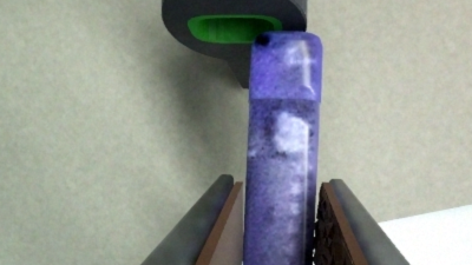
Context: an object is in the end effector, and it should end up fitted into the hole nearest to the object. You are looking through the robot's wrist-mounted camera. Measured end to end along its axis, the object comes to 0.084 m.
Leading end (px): [287, 39]
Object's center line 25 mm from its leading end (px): [283, 124]
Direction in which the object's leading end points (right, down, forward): [0.04, -1.00, -0.03]
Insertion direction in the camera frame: [0.02, -1.00, -0.03]
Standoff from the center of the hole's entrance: 1.0 mm
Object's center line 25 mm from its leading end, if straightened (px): [285, 124]
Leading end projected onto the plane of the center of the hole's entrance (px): [287, 35]
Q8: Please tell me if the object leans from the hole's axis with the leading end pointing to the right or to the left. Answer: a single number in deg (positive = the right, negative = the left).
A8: 1
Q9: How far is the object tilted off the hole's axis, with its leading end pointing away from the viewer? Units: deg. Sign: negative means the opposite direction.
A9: 0
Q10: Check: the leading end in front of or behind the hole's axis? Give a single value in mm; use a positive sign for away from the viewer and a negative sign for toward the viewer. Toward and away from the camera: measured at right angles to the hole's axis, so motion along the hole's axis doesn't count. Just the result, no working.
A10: 1.8
